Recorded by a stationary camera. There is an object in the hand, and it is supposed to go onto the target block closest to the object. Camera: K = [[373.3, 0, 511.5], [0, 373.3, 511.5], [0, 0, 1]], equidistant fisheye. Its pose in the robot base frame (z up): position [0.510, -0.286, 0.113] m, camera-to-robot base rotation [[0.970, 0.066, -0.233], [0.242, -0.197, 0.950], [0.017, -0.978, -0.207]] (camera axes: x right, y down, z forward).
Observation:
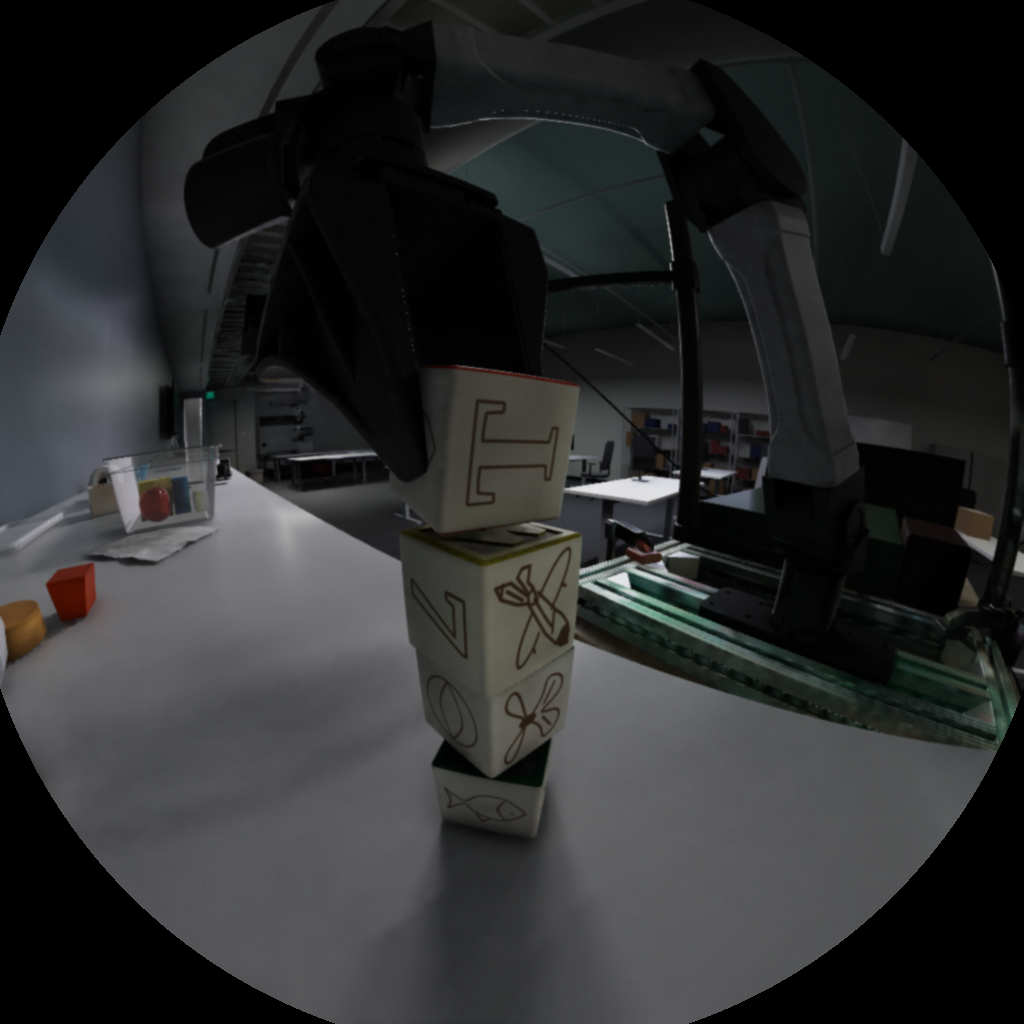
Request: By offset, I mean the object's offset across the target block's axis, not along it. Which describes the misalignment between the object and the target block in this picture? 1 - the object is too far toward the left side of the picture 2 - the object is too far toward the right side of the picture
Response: 1

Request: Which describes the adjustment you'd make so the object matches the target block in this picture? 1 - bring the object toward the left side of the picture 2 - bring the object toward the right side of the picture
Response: 2

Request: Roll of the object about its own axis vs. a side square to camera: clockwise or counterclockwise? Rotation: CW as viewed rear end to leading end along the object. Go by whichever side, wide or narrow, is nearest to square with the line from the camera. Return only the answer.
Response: counterclockwise

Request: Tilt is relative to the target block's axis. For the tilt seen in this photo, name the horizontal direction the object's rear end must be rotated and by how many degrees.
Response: Left, 5.4°

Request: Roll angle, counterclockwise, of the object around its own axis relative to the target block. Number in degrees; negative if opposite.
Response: -9.3

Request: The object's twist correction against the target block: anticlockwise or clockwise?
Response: The twist correction is anticlockwise.

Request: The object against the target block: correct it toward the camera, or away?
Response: toward the camera

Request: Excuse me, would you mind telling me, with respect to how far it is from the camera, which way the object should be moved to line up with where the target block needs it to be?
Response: Nearer the camera

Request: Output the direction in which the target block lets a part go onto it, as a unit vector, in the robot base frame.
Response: [0.00, 0.00, -1.00]

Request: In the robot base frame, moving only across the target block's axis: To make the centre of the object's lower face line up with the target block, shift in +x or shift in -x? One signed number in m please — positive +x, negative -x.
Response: 0.006

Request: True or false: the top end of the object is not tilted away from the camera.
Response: True

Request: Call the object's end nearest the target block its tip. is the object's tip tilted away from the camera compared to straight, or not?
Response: yes

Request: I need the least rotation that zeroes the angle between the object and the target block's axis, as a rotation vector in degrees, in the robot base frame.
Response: [-5, -8, 0]

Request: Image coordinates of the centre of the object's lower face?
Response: [469, 504]

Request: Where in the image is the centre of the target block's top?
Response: [489, 531]

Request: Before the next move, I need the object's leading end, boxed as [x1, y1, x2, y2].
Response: [387, 482, 561, 538]

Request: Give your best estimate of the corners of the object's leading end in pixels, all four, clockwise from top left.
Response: [387, 490], [489, 482], [561, 520], [438, 538]

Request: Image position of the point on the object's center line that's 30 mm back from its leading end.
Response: [483, 372]

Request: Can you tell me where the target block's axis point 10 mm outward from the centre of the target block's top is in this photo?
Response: [490, 486]

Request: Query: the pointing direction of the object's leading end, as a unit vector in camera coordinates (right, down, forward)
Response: [-0.12, 0.94, 0.32]

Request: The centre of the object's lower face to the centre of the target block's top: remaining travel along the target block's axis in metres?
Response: 0.005 m

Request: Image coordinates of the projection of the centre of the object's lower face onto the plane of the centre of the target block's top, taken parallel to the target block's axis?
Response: [469, 525]

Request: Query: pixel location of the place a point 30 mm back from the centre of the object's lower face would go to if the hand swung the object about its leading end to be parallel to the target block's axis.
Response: [470, 373]
